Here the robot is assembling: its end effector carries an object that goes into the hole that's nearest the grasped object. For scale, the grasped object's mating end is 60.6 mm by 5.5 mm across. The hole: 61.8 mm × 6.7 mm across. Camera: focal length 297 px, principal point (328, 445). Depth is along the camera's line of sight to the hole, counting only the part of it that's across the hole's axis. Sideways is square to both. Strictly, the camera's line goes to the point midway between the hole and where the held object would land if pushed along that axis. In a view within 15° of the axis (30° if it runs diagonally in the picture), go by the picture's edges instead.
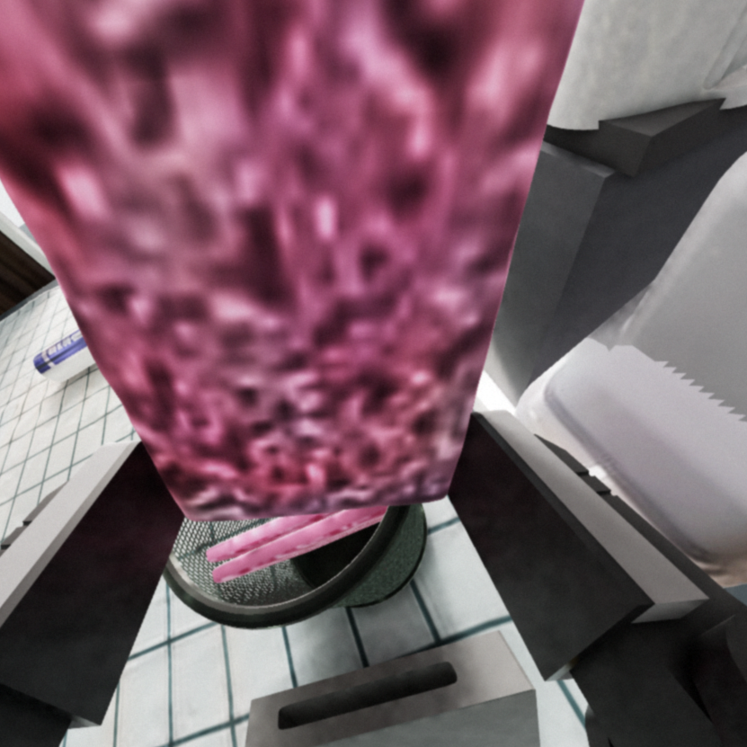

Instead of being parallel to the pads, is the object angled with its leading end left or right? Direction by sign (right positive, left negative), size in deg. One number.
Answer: 0
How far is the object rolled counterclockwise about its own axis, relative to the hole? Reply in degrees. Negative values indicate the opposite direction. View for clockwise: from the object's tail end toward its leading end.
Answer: -3
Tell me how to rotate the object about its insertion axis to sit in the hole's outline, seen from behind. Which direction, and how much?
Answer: Counterclockwise, 3 degrees
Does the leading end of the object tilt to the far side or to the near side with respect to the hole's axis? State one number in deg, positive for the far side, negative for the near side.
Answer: 16
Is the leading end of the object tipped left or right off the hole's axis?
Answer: Left
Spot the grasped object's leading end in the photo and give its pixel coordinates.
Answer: (319, 508)
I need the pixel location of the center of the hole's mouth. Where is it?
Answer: (364, 695)
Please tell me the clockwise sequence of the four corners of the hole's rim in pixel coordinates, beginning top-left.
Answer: (278, 707), (450, 659), (459, 682), (277, 731)
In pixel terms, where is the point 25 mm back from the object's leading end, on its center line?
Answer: (307, 416)
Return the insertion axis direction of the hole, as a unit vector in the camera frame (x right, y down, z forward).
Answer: [0.33, 0.85, 0.42]
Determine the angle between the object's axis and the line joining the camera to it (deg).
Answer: 41
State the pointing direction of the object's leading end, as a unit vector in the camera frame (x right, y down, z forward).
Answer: [0.07, 0.80, 0.60]
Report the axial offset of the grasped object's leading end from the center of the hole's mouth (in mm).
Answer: 75
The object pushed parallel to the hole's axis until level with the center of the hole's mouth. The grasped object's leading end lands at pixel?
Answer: (395, 675)
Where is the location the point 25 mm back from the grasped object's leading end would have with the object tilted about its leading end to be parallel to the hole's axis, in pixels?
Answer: (275, 412)
